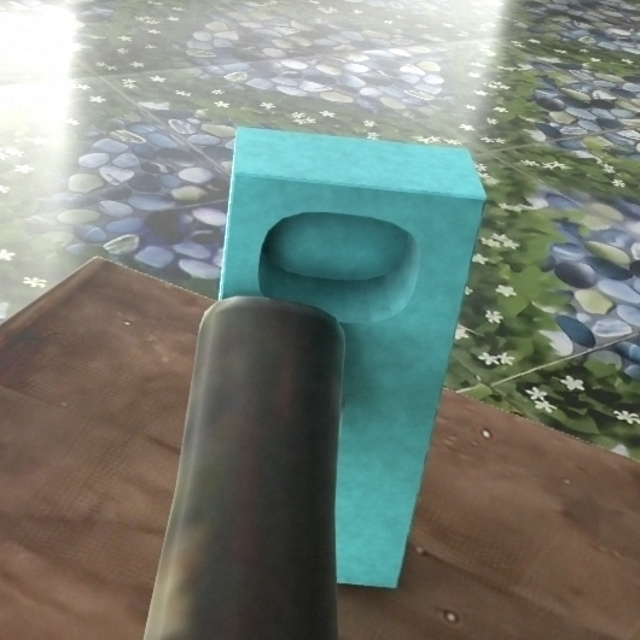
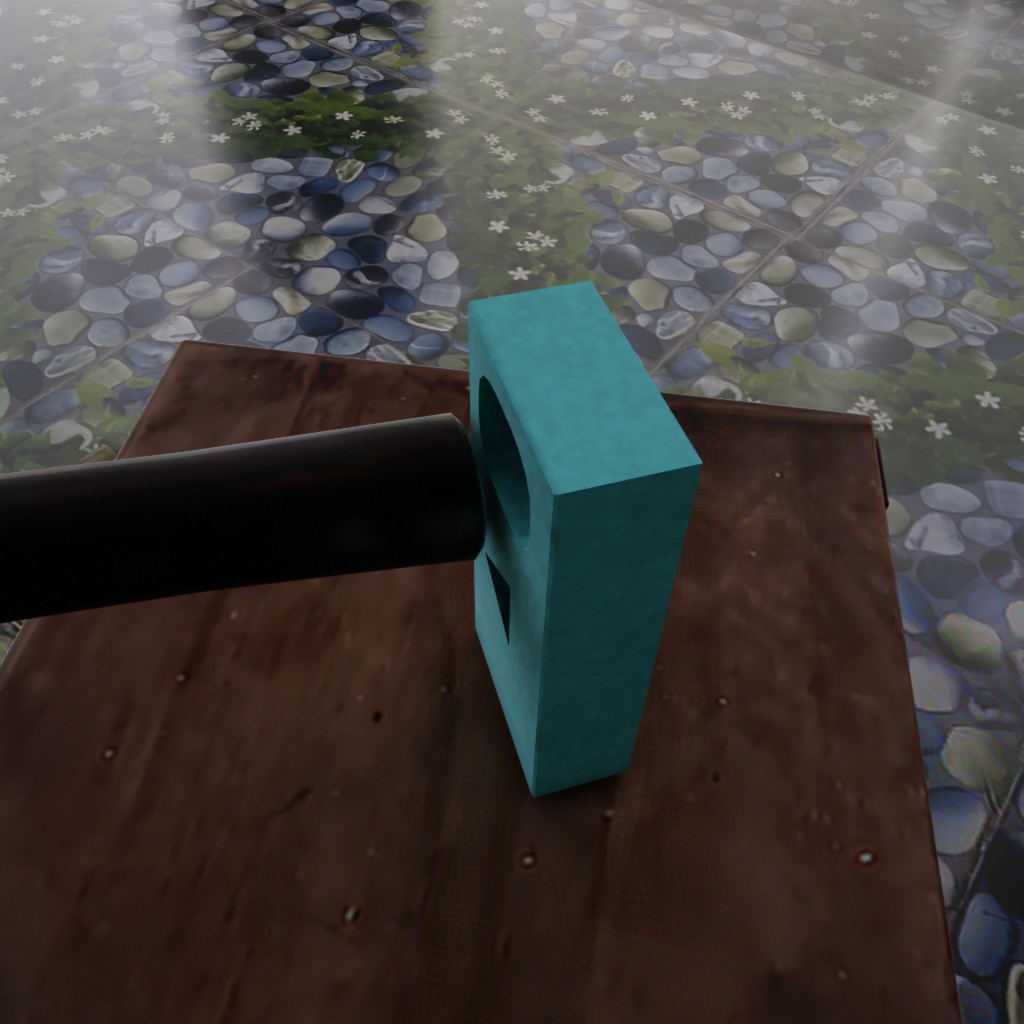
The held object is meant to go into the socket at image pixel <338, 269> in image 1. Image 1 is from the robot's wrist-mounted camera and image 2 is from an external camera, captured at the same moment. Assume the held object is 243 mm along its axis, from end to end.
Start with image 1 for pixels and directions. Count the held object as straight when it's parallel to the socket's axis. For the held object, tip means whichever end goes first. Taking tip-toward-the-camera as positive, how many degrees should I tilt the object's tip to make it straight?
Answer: 3 degrees
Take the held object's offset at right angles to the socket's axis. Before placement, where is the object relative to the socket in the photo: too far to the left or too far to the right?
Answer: It's too far to the left.
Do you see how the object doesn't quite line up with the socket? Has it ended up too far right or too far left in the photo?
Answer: It's ended up too far left.
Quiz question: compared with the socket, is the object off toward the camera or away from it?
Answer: Away from it
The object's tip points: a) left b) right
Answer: b
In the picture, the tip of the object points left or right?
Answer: right
